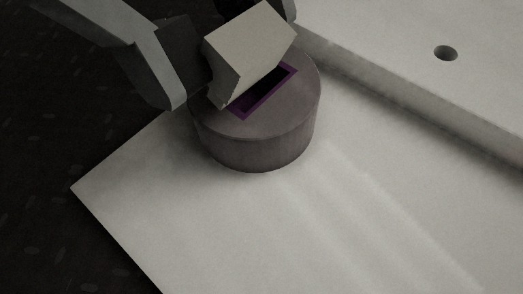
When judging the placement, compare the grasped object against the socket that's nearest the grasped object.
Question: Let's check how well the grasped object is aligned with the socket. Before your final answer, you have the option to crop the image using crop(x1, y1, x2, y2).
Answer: crop(140, 0, 400, 260)
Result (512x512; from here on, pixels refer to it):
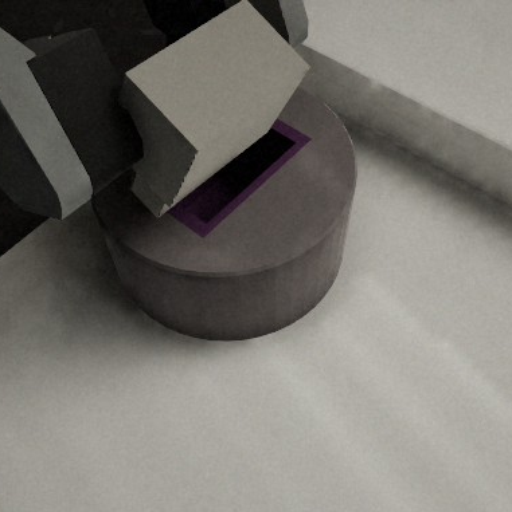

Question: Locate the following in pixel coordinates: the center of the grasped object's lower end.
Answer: (177, 170)

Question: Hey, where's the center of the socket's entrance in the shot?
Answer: (221, 161)

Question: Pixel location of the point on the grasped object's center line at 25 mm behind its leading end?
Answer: (221, 74)

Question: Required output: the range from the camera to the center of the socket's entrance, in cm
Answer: 11.1 cm

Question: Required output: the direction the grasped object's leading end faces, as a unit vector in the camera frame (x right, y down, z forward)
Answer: [-0.31, 0.30, 0.90]

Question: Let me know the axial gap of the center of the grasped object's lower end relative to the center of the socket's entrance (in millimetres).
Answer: 7.1 mm

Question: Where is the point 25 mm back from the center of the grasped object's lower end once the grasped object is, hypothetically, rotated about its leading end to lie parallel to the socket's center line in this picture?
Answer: (151, 35)

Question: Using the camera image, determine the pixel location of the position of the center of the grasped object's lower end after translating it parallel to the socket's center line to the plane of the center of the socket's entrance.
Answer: (182, 199)

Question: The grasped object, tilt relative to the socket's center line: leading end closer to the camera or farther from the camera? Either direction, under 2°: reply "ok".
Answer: farther

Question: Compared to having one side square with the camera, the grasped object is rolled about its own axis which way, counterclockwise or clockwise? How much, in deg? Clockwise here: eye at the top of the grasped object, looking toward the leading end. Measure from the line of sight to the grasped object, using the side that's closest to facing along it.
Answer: clockwise, 25°

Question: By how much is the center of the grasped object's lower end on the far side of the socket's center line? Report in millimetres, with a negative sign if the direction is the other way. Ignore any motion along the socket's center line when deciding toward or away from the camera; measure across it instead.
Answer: -7.4

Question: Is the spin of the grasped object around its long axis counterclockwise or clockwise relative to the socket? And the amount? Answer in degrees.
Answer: clockwise, 1°

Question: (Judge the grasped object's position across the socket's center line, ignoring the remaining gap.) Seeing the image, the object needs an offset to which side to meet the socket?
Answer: The right

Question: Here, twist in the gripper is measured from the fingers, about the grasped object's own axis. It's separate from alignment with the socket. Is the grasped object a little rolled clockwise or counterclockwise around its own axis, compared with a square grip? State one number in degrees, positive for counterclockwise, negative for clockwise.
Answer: 0
